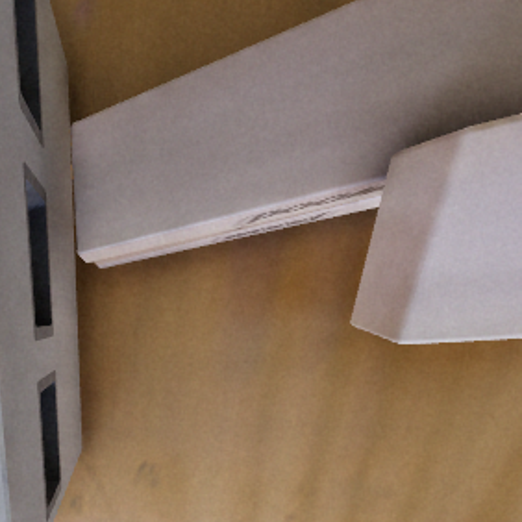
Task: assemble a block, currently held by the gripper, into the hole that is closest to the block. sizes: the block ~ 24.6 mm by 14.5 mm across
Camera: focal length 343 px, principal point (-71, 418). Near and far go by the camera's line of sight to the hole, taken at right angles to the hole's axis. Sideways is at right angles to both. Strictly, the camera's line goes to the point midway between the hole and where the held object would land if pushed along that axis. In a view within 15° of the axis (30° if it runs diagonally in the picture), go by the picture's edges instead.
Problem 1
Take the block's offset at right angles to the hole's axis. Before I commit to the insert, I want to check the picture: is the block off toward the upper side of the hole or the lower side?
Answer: It's off toward the lower side in the picture.
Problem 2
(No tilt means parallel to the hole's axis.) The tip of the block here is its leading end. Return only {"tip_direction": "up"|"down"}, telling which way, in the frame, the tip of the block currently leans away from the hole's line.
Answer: {"tip_direction": "up"}
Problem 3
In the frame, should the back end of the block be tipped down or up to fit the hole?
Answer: up
